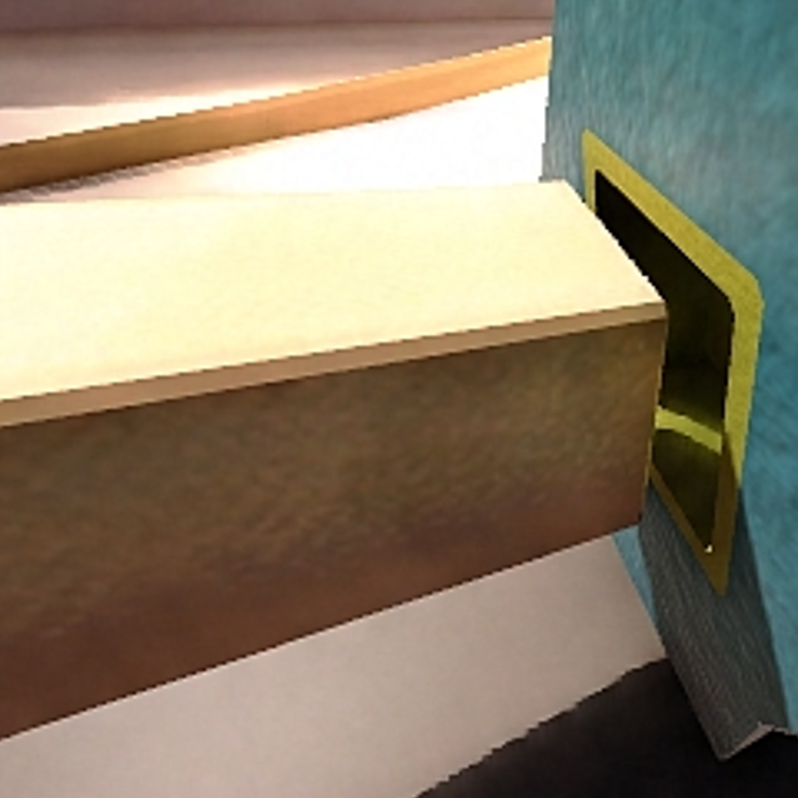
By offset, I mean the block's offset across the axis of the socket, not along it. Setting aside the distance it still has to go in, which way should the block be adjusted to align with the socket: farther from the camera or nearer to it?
Nearer
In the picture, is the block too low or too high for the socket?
It's too high in the picture.
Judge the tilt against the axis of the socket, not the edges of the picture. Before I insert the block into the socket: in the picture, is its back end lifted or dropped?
Lifted
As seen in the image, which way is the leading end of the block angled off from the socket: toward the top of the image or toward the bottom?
bottom
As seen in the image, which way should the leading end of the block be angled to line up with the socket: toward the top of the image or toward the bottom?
top
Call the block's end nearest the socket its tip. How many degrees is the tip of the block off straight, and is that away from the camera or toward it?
3°, away from the camera
